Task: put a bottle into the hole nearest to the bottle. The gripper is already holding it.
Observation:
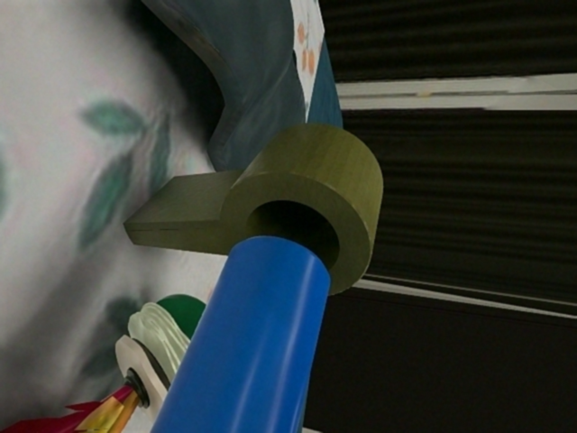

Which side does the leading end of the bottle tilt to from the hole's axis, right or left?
left
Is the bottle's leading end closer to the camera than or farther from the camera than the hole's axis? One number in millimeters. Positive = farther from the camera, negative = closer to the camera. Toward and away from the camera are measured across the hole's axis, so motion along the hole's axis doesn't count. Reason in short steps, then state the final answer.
Leading end at (281, 264), hole at (291, 241)
Gap along the axis ≈ 12.1 mm
Pushed straight in, it lands at (291, 242)
Its miss has a component of 0.8 px farther from the camera
Scale that way ≈ 2.01 px/mm
Offset = 0.8 / 2.01 = 0.4 mm
Final answer: 0.4
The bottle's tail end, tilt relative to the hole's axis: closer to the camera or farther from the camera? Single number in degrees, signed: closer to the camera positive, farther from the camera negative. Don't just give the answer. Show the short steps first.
If it were straight, the bottle would be seen about 47° from end-on
It's seen about 59° from end-on
Its tail end leans 59 - 47 = 12° farther from the camera, so its leading end points closer to the camera
Final answer: -12
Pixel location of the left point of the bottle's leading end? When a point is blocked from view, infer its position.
(235, 247)
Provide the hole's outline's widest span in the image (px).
98 px
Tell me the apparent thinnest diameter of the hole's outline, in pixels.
73 px
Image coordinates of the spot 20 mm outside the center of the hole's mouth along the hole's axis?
(273, 280)
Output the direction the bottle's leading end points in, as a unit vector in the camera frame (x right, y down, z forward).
[0.26, -0.74, 0.62]
